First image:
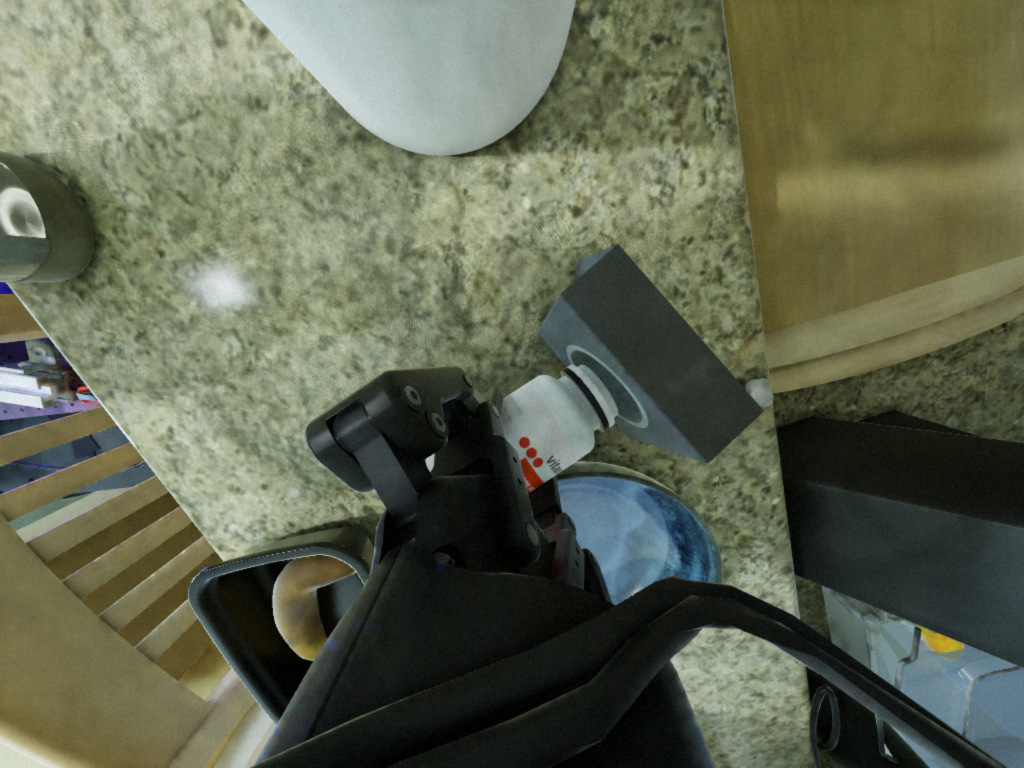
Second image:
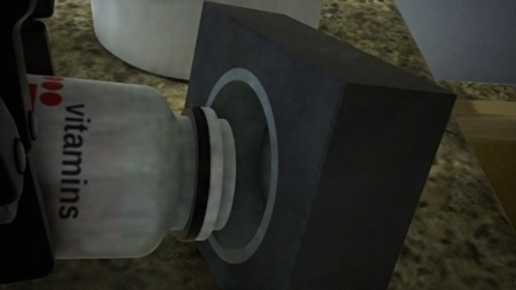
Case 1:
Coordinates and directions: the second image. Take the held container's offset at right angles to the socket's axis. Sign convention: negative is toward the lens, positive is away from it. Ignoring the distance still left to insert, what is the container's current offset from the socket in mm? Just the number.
1.5

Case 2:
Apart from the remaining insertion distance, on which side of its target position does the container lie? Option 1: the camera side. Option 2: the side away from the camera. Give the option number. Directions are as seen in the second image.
2

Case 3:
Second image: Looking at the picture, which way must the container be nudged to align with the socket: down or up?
Up

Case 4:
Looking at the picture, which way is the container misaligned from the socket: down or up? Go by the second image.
Down

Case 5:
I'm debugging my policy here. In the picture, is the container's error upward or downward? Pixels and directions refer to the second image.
Downward

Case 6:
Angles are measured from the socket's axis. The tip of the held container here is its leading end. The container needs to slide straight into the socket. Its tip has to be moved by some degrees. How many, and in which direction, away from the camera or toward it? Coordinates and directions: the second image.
8 degrees, away from the camera.

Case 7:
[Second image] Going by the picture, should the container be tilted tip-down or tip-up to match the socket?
tip-up
